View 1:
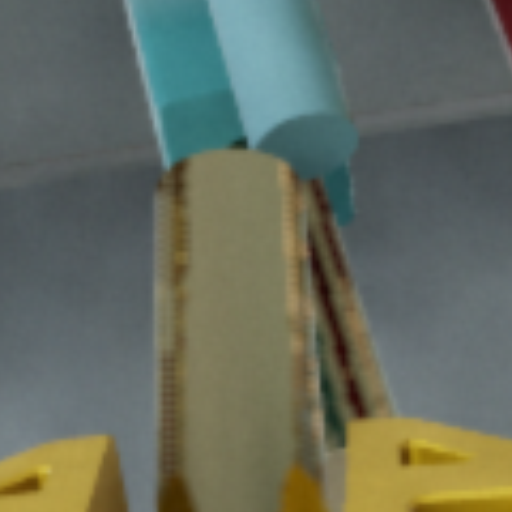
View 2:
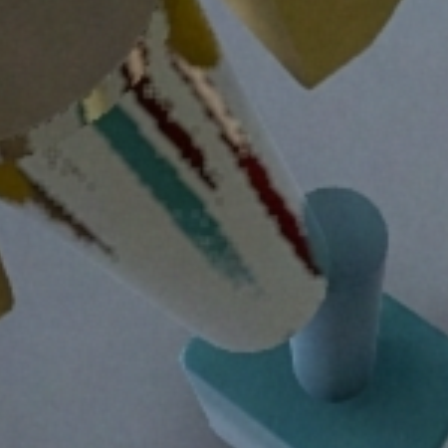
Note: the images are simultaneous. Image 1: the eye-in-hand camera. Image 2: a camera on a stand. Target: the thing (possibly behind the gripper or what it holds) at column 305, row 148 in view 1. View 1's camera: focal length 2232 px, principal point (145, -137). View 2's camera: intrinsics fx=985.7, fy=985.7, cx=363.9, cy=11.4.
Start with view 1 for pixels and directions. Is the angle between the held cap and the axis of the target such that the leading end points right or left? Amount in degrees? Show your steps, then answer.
Leading end at (229, 193)
20 mm back along its center line: (238, 401)
If it were straight, that would be at (283, 397)
The difference has a component of 44.4 px left
At about 12.81 px/mm, that's 44.4 / 12.81 = 3.5 mm
Its back end leans asin(3.5 / 20) = 10° that way, so its leading end points right
So: right, 10°
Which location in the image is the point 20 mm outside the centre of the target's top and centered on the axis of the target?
(365, 345)
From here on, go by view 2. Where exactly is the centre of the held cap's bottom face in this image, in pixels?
(251, 269)
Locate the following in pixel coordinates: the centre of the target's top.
(332, 237)
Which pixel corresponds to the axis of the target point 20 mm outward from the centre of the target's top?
(331, 126)
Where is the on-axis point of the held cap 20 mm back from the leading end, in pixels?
(176, 184)
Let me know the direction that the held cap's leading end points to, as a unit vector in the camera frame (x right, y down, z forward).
[0.13, 0.49, 0.86]
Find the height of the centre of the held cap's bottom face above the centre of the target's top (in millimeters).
3.1 mm
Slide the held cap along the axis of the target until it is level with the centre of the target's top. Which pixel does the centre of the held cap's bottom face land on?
(254, 283)
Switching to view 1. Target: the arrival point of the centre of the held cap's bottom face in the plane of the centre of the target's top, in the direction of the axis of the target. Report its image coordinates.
(221, 164)
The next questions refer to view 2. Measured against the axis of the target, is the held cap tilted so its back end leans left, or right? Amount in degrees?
left, 10°
